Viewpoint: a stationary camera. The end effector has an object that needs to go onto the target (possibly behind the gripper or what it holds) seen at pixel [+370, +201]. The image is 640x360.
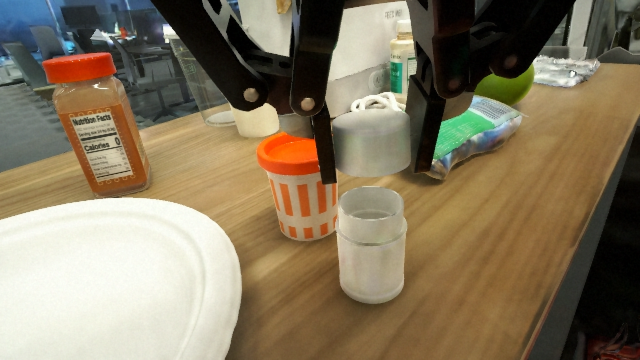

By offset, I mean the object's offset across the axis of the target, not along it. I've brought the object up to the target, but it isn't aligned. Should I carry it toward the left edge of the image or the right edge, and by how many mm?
The left edge, 1 mm
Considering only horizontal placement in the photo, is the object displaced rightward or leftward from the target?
It's displaced rightward.
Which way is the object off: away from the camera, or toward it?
away
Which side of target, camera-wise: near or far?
Far.
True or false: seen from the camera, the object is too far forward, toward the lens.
False
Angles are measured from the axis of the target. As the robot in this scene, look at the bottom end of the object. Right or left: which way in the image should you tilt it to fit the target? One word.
left
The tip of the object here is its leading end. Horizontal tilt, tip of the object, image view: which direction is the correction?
Left
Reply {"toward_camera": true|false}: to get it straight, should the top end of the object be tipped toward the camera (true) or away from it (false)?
{"toward_camera": true}
